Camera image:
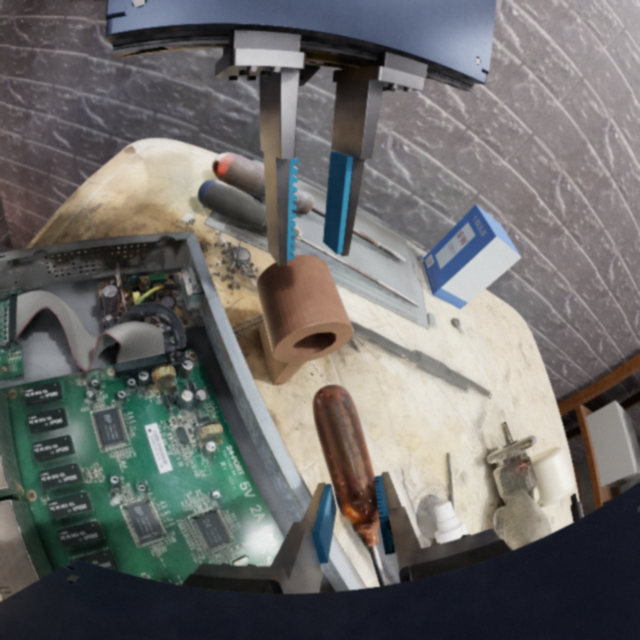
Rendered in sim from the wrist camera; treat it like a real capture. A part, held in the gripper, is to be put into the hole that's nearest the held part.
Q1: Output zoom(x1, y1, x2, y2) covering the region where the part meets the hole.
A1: zoom(210, 290, 460, 540)
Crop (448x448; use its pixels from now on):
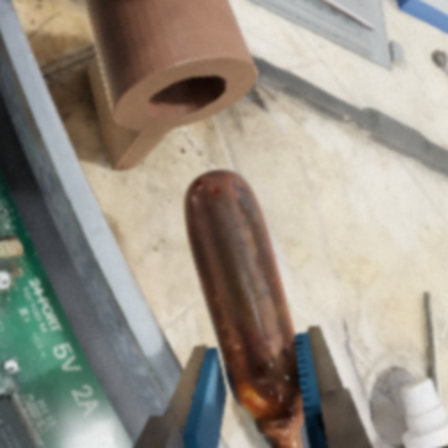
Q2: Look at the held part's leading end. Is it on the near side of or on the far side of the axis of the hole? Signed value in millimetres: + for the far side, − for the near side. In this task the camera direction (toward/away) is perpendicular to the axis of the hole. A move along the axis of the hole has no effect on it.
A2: 5.2
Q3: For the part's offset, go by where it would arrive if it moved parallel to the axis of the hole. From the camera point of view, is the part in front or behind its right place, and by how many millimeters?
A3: Behind, 5.2 mm
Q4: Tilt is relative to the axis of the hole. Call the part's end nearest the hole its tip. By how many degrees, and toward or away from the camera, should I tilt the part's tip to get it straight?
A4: 12 degrees, toward the camera.
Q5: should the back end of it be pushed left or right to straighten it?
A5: right
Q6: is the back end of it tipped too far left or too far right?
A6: left
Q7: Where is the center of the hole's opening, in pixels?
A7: (186, 97)
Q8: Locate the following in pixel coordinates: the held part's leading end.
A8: (211, 177)
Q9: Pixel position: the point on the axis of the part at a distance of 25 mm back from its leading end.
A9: (230, 246)
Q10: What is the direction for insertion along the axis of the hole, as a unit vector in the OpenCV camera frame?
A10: [-0.29, -0.84, 0.46]
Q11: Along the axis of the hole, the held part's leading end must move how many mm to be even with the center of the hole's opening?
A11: 27.2 mm
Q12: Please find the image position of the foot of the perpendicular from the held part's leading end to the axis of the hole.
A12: (211, 172)
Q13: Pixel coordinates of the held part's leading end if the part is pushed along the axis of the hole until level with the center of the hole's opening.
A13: (187, 104)
